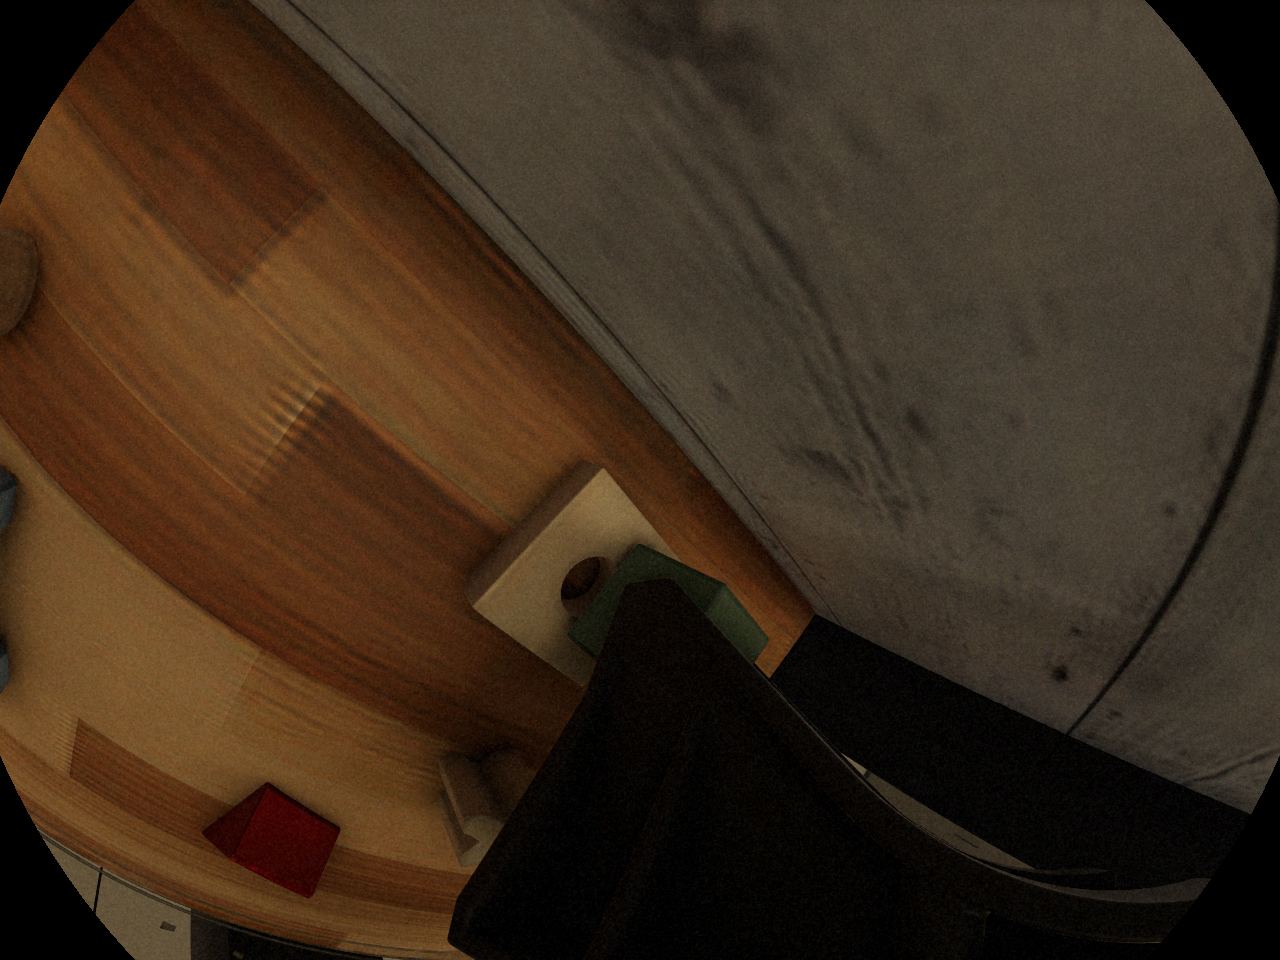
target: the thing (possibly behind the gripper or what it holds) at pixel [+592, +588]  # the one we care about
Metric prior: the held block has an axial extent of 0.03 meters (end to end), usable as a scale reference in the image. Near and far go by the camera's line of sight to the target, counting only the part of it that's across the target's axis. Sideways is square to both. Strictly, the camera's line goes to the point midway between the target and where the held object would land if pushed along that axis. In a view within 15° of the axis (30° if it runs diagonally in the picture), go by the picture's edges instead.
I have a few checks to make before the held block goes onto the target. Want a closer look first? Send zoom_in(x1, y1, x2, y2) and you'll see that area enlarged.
zoom_in(300, 400, 790, 890)
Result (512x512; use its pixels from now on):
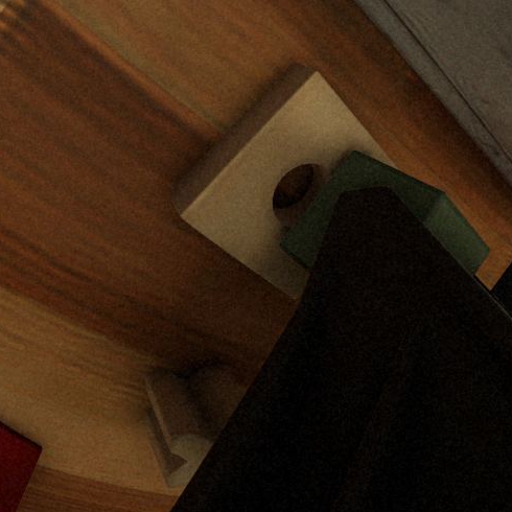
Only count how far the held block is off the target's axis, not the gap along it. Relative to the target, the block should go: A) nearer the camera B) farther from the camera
A
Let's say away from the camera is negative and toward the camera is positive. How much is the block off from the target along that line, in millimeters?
-13.5 mm
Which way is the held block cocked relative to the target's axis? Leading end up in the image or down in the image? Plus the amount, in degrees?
down, 3.9°
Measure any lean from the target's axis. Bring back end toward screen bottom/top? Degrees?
Toward screen bottom, 3.9°
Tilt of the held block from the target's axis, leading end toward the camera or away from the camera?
toward
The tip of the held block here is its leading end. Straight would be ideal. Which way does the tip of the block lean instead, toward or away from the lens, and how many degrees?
Toward the lens, 3.5°
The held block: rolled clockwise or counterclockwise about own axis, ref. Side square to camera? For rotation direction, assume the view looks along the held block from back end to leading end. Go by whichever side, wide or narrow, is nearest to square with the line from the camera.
clockwise
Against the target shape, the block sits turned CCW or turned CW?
CCW
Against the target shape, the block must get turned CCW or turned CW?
CW
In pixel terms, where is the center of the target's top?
(306, 197)
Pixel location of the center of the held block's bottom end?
(347, 224)
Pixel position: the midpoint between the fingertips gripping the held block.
(398, 220)
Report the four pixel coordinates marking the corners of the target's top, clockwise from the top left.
(317, 69), (407, 177), (298, 301), (179, 217)
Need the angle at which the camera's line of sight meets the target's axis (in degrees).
37.4°
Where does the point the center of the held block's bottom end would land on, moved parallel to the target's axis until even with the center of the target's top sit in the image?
(342, 220)
